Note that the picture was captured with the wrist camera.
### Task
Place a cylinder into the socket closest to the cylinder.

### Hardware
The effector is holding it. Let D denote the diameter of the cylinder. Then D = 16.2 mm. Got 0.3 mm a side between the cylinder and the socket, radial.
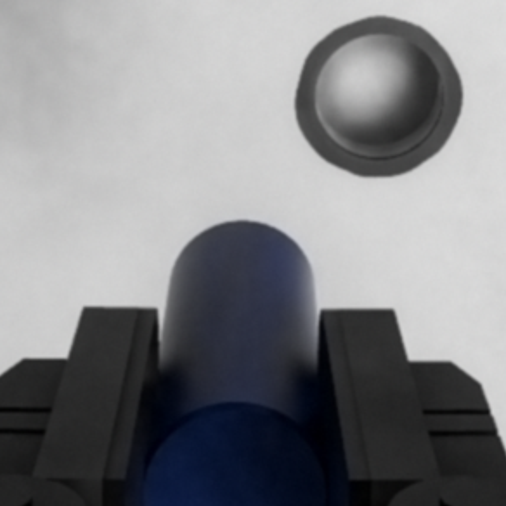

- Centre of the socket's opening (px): (379, 97)
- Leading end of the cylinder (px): (242, 288)
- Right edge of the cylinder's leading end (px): (314, 281)
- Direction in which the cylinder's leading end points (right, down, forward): [-0.03, -0.19, 0.98]
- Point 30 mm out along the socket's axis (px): (395, 158)

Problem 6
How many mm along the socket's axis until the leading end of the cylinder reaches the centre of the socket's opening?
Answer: Unclear from nearly end-on: about 34 to 58 mm. A look from the side would settle it.
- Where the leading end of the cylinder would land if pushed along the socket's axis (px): (246, 190)
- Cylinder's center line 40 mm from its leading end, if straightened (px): (234, 445)

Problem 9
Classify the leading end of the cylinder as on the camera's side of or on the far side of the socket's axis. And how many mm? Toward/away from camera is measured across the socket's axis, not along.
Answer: Far side, 11 mm
